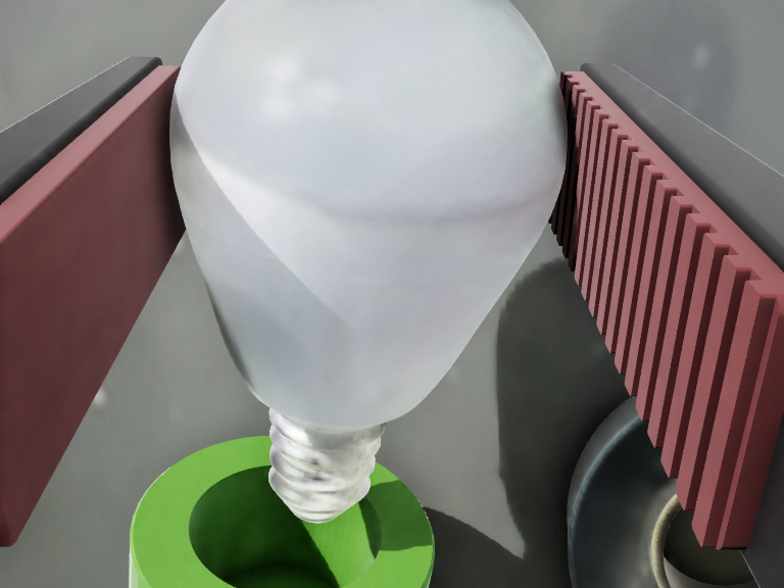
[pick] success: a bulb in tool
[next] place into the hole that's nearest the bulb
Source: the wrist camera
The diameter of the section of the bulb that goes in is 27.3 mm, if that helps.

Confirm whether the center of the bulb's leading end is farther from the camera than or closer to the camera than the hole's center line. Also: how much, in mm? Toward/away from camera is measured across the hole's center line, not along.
0 mm

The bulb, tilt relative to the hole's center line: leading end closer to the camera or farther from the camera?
closer

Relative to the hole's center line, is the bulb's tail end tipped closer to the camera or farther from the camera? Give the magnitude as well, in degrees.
farther, 5°

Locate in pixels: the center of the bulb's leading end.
(314,513)

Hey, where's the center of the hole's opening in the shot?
(287,525)

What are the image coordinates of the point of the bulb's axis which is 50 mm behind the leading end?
(354,225)

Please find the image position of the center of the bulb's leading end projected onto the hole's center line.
(289,509)

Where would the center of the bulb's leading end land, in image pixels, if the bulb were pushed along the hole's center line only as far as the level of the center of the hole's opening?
(312,529)
